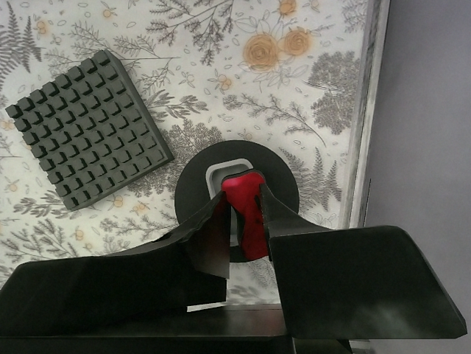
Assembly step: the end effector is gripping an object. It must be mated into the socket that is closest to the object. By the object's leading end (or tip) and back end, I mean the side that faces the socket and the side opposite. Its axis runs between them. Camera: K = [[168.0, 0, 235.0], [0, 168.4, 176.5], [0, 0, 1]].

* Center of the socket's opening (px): [236, 203]
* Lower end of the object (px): [250, 208]
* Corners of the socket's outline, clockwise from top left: [206, 171], [249, 161], [265, 234], [224, 243]
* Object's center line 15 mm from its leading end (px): [251, 215]
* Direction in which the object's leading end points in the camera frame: [0.03, -0.19, 0.98]
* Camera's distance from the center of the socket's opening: 17.3 cm
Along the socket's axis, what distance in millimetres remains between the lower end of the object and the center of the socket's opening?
Hard to tell when looking along the axis: roughly 0 to 15 mm. A side view would help.
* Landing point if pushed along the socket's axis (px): [249, 206]
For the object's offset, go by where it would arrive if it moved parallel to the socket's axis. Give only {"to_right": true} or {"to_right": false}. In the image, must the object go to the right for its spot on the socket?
{"to_right": false}
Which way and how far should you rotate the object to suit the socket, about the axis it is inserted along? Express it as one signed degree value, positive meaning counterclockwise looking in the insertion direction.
-3°
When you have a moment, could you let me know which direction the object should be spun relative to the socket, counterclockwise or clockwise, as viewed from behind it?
Clockwise
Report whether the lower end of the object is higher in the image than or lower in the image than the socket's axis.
Lower
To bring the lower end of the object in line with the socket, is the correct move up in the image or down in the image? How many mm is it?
Up, 2.9 mm
